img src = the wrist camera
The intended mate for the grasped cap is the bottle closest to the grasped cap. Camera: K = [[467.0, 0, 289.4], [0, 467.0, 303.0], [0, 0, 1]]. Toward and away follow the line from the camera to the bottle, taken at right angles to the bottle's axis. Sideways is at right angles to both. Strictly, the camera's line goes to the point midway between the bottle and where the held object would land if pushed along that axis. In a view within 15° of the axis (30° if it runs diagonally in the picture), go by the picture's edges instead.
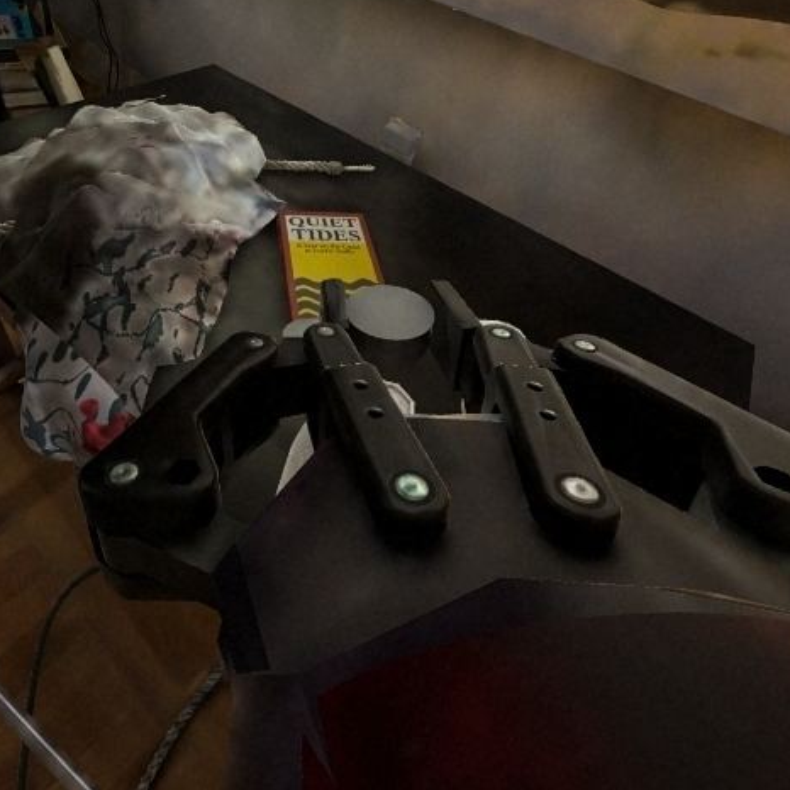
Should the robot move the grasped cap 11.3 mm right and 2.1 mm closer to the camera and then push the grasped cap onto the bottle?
Not yet. Swing the grasped cap's top 12° right and 5° closer to the camera, pivoting on its lower end. Then make that move, and push it straight on.

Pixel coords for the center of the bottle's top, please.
[385, 404]

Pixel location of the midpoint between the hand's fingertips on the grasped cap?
[382, 304]

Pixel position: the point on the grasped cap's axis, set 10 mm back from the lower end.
[388, 315]

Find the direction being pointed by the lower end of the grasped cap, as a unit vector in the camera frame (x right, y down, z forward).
[0.01, 0.79, 0.61]

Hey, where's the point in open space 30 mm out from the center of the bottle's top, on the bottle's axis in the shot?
[410, 360]

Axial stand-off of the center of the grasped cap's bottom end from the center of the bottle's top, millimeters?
32.6 mm

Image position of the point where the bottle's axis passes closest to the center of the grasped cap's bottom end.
[412, 356]

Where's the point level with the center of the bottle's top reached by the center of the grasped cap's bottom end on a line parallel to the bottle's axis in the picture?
[361, 387]
